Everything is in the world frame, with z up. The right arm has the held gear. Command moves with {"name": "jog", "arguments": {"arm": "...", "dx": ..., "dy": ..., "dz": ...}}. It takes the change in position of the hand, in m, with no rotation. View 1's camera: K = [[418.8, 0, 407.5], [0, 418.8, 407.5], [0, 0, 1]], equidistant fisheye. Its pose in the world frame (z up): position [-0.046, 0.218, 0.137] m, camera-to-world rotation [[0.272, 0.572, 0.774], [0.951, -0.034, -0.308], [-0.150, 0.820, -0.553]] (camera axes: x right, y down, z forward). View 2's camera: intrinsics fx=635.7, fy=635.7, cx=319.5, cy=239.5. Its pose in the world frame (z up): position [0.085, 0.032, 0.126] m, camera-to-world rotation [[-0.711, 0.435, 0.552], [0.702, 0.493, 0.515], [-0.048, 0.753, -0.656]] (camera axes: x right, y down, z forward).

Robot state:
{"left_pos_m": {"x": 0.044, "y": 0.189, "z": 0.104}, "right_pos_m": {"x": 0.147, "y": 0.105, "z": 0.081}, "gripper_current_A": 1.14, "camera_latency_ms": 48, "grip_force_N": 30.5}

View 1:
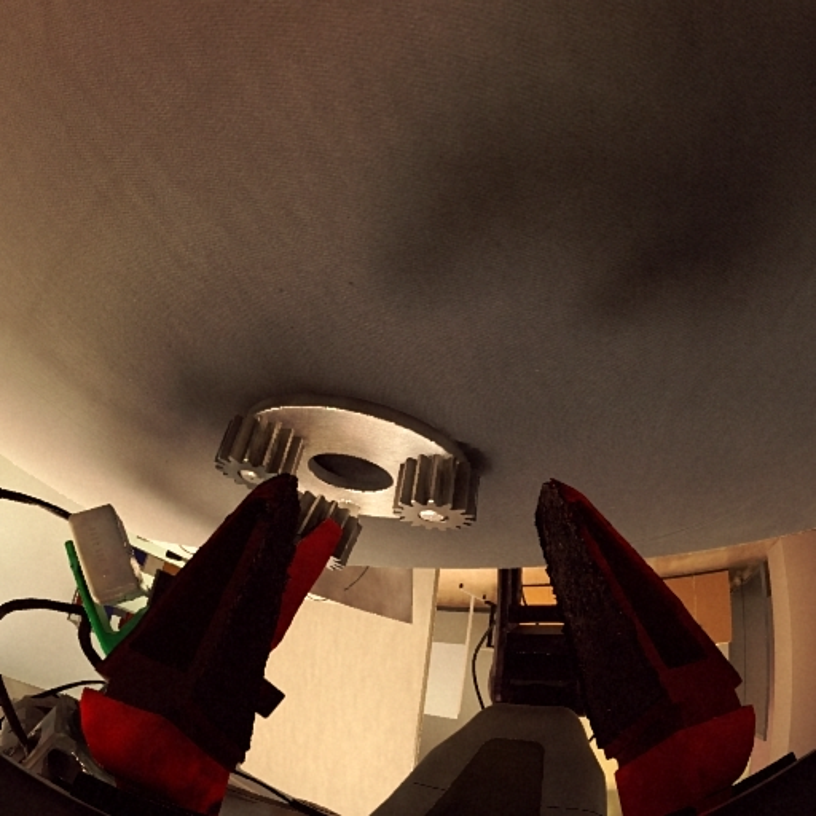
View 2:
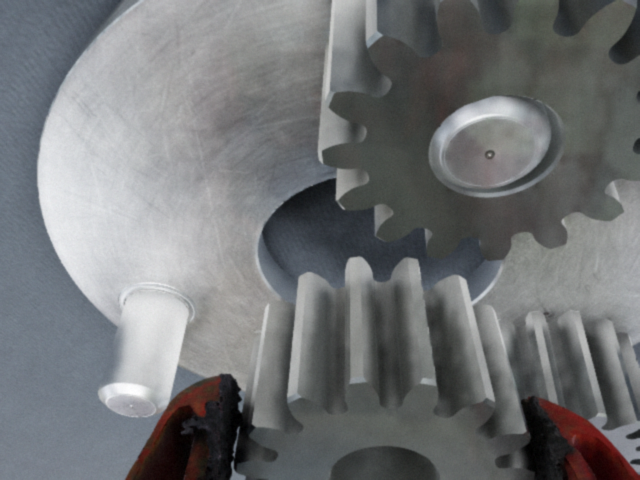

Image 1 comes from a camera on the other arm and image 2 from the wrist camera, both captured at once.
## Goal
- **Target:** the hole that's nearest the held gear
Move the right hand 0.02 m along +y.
{"name": "jog", "arguments": {"arm": "right", "dx": 0.000, "dy": 0.020, "dz": 0.000}}

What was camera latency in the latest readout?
48 ms
